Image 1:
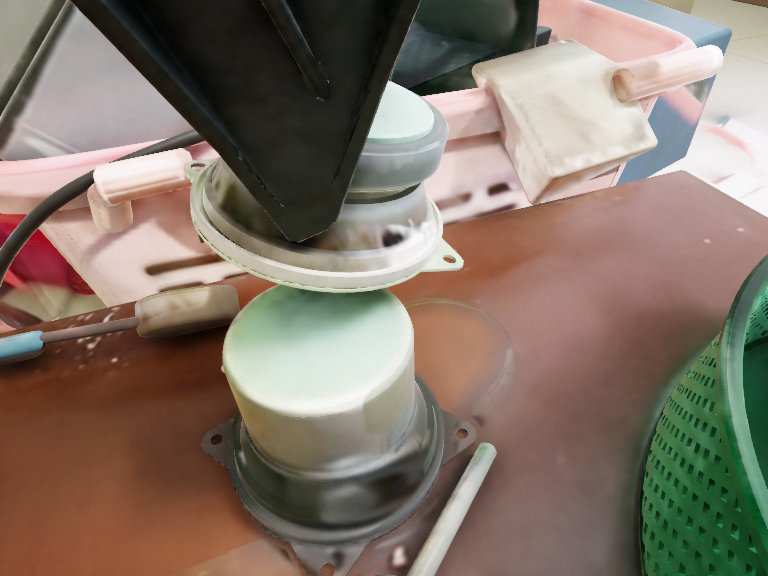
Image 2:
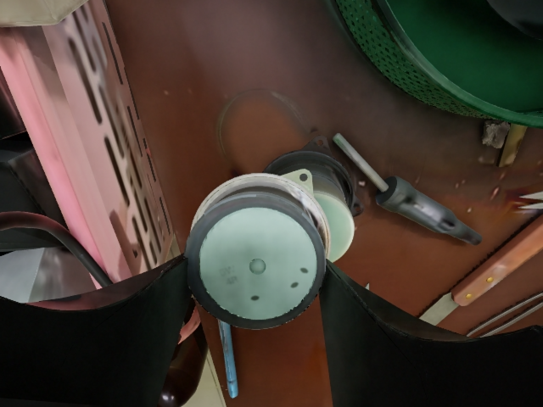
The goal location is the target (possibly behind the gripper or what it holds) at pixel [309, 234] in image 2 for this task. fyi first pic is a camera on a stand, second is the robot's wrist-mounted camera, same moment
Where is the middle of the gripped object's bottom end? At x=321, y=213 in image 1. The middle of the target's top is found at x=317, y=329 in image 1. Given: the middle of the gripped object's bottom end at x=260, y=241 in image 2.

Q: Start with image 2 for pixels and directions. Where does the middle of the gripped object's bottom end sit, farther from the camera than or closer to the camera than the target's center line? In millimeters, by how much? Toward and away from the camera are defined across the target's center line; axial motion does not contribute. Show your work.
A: Image 2: leading end at x=260, y=241, target at x=309, y=234
Image 1: leading end at x=321, y=213, target at x=317, y=329
Let g be the gap along the axis, d the offset away from image 2's camera, and s the offset to the right in image 2
s ≈ -28.7 mm
In image 2 it looks 0.1 mm out along the axis: 0.52 g + 0.84 d + 0.13 s = 0.1
In image 1 it looks 35.0 mm out along the axis: 0.72 g - 0.02 d - 0.7 s = 35.0
Solving: g = 20.5 mm, d = -8.1 mm
Answer: Closer, 8.1 mm
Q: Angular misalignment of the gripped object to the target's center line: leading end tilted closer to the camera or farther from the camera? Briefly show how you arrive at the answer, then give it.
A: Leading end at x=260, y=241
30 mm back along its center line: x=257, y=261
If it were straight, that would be at x=256, y=276
The difference has a component of 13.4 px closer to the camera
At about 1.78 px/mm, that's 13.4 / 1.78 = 7.5 mm
Its back end leans asin(7.5 / 30) = 14° that way, so its leading end points farther from the camera
Answer: Farther
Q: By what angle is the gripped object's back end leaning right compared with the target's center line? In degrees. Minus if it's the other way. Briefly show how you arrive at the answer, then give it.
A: Leading end at x=260, y=241
30 mm back along its center line: x=257, y=261
If it were straight, that would be at x=256, y=276
The difference has a component of 2.1 px right
At about 2.18 px/mm, that's 2.1 / 2.18 = 1.0 mm
Its back end leans asin(1.0 / 30) = 2° that way, so its leading end points left
Answer: 2
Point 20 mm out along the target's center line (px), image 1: x=307, y=276
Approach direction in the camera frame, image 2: [0.03, -0.42, 0.91]
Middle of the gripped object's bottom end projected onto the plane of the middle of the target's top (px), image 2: x=263, y=223
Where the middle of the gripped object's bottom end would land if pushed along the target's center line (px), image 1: x=328, y=266
